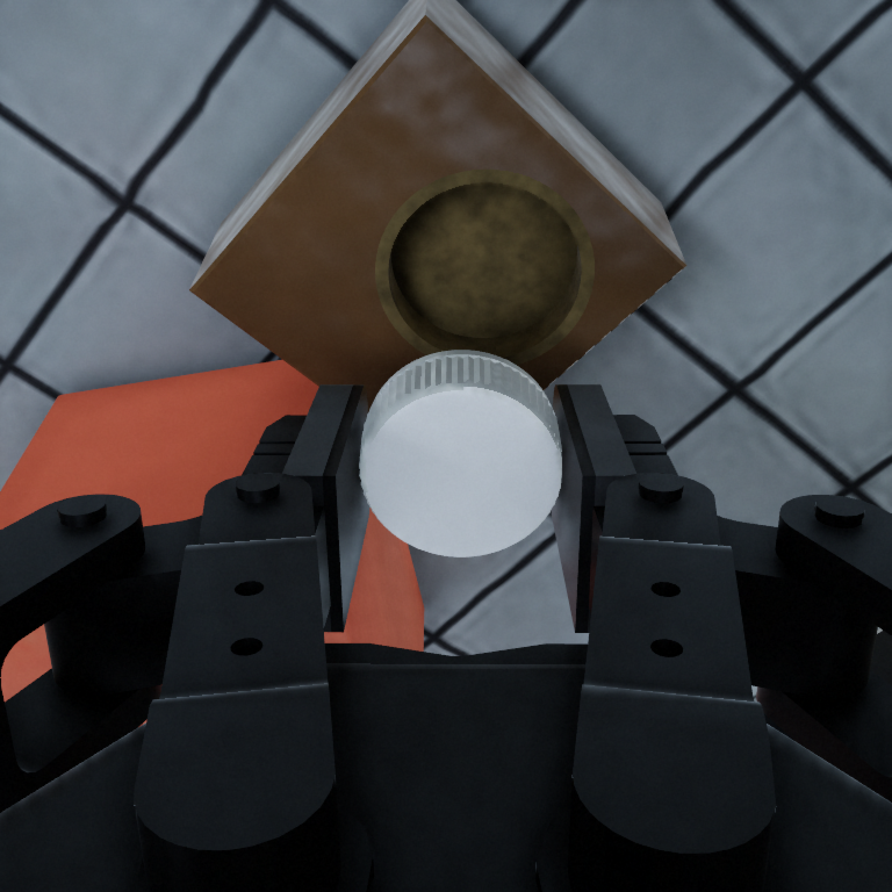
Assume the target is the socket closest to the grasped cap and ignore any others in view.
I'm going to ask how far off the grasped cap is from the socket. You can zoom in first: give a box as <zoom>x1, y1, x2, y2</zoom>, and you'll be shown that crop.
<zoom>120, 70, 650, 600</zoom>
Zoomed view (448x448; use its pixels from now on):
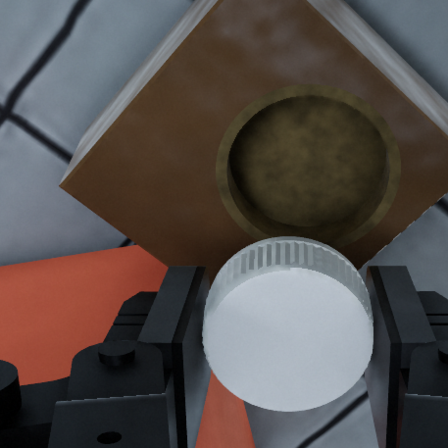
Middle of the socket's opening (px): [308, 173]
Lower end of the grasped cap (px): [288, 309]
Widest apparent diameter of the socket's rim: 163 px
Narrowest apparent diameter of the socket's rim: 148 px
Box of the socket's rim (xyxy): [227, 95, 389, 244]
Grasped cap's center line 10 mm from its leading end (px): [288, 337]
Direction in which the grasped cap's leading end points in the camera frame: [0.01, -0.48, 0.88]
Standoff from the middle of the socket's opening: 2.11 cm
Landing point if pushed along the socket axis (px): [288, 249]
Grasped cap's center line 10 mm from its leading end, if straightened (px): [288, 342]
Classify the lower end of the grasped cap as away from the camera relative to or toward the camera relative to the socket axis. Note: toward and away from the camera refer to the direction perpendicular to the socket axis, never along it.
Away
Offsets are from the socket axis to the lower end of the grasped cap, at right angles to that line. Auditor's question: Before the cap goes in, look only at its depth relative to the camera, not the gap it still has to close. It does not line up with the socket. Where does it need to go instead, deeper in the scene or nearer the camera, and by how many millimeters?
Nearer the camera, 16.6 mm
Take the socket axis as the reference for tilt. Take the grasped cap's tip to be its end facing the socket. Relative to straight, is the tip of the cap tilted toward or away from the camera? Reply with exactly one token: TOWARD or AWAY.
AWAY
